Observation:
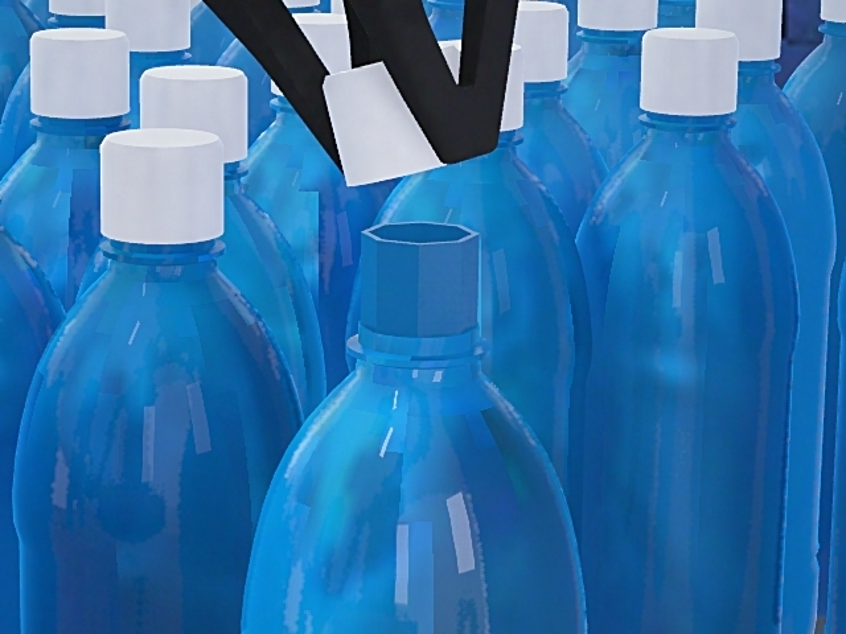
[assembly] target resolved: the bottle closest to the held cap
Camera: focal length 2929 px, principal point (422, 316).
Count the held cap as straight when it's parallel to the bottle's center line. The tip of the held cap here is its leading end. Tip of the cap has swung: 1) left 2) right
2
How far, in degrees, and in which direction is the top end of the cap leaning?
15° to the left
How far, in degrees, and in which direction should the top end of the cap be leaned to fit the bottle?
15° to the right
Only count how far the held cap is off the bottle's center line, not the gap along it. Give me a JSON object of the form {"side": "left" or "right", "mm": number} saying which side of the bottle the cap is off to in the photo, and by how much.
{"side": "left", "mm": 1}
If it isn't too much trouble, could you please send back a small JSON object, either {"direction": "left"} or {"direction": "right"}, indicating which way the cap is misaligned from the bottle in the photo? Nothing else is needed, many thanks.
{"direction": "left"}
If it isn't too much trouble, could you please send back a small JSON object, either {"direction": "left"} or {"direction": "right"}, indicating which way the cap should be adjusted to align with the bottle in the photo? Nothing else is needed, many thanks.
{"direction": "right"}
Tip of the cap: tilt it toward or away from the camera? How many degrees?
Away, 7°
